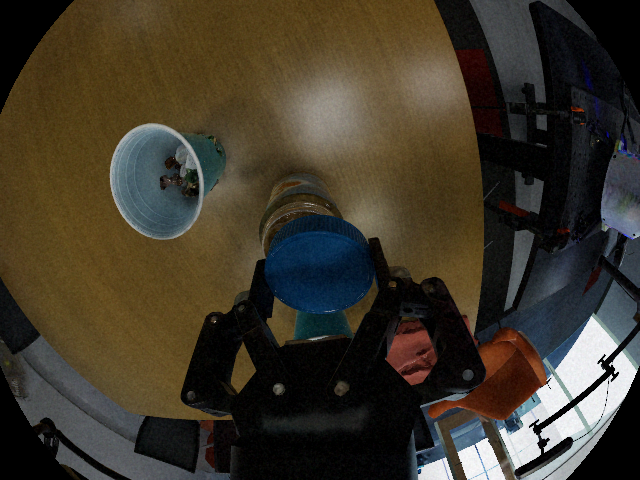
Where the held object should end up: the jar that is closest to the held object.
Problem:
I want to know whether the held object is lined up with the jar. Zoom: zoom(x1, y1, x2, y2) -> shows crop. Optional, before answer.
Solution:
zoom(250, 170, 440, 360)
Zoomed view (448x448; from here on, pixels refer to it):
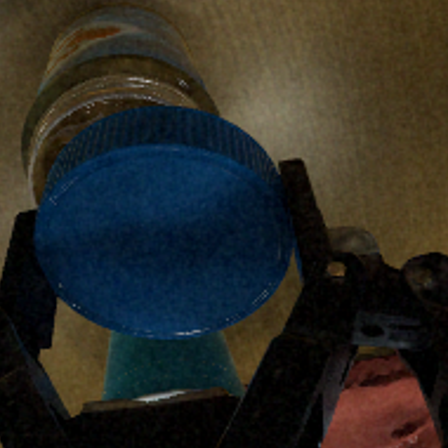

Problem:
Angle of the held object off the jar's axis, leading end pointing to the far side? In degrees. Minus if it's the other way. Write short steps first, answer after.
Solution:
If it were straight, the held object would be seen about 33° from end-on
It's seen about 38° from end-on
Its back end leans 38 - 33 = 5° to the far side, so its leading end points to the near side
So: -5

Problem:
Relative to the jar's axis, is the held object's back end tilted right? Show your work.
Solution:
Leading end at (164, 213)
10 mm back along its center line: (163, 235)
If it were straight, that would be at (167, 232)
The difference has a component of 3.9 px left
At about 3.52 px/mm, that's 3.9 / 3.52 = 1.1 mm
Its back end leans asin(1.1 / 10) = 6° that way, so its leading end points right
So: No

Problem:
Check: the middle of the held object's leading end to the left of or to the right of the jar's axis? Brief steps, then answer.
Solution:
Leading end at (164, 213), jar at (125, 185)
Gap along the axis ≈ 18.2 mm
Pushed straight on, it lands at (159, 183)
Its miss has a component of 34.5 px right
Scale that way ≈ 3.07 px/mm
Offset = 34.5 / 3.07 = 11.2 mm
So: Right

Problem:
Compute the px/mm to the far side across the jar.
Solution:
2.7

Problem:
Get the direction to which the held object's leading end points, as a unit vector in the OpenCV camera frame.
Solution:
[0.02, -0.54, 0.84]

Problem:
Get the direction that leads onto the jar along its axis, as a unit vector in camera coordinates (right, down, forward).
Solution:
[-0.08, -0.46, 0.88]

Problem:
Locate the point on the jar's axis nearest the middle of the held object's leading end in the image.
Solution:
(126, 215)
